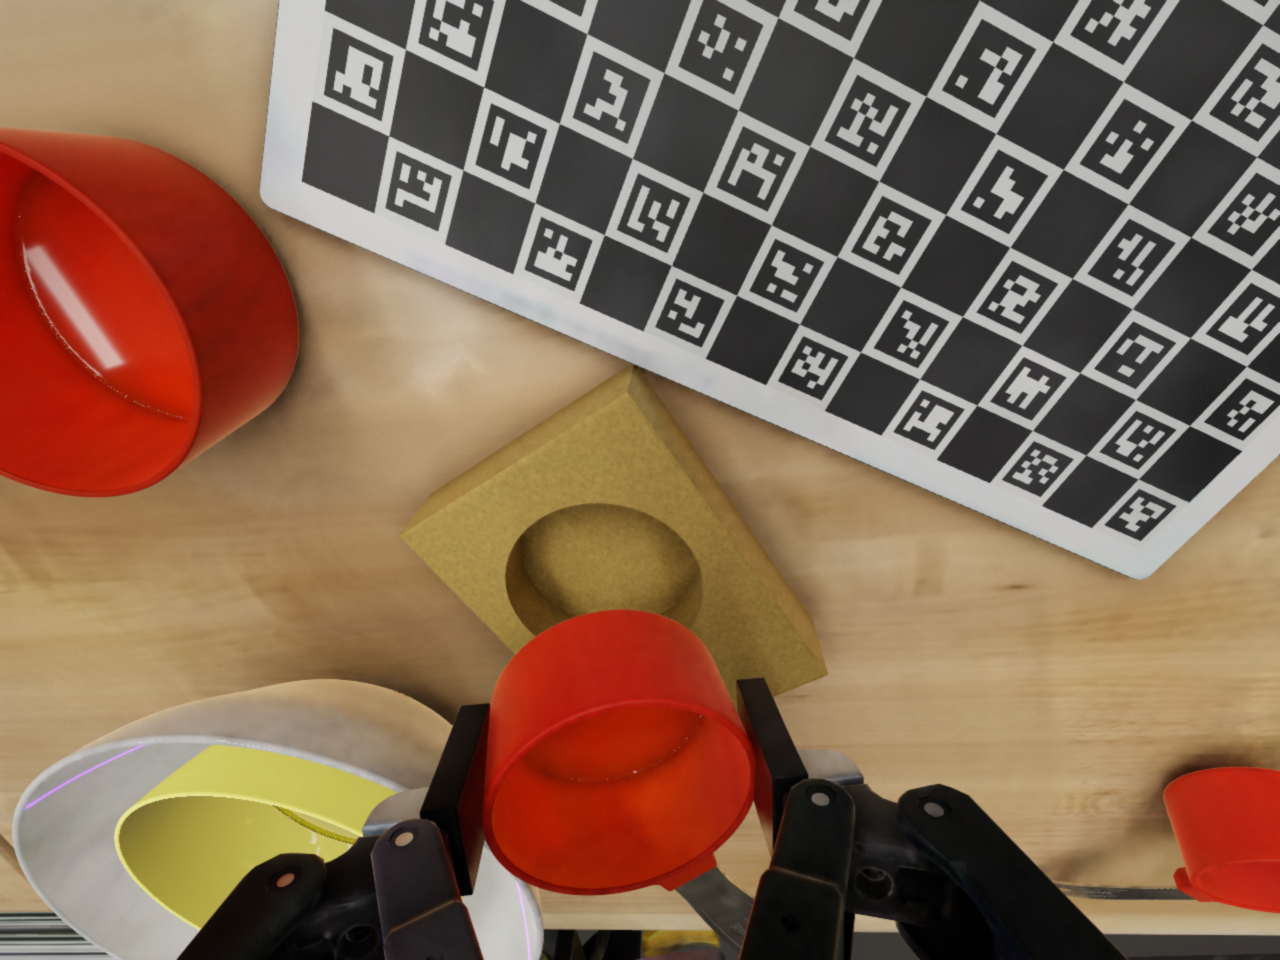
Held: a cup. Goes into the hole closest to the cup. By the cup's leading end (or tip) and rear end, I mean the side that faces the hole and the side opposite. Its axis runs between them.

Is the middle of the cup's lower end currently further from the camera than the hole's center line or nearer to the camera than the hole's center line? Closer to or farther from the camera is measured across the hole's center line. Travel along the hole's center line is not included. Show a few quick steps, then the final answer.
Leading end at (606, 696), hole at (603, 589)
Gap along the axis ≈ 36.4 mm
Pushed straight in, it lands at (618, 609)
Its miss has a component of 17.1 px further from the camera
Scale that way ≈ 2.44 px/mm
Offset = 17.1 / 2.44 = 7.0 mm
=> further
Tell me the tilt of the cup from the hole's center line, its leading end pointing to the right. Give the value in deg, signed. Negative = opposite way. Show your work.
Leading end at (606, 696)
30 mm back along its center line: (624, 793)
If it were straight, that would be at (591, 799)
The difference has a component of 31.4 px to the right
At about 4.37 px/mm, that's 31.4 / 4.37 = 7.2 mm
Its rear end leans asin(7.2 / 30) = 14° that way, so its leading end points to the left
=> -14
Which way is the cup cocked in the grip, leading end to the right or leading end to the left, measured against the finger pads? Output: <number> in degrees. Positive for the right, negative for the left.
-7
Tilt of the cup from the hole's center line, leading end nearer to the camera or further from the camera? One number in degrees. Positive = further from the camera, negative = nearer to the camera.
5
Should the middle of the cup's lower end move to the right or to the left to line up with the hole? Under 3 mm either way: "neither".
left
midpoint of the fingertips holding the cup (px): (617, 711)
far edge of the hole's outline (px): (592, 661)
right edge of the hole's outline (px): (701, 605)
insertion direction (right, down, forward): [0.06, -0.47, 0.88]
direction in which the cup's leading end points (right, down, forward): [-0.19, -0.42, 0.89]
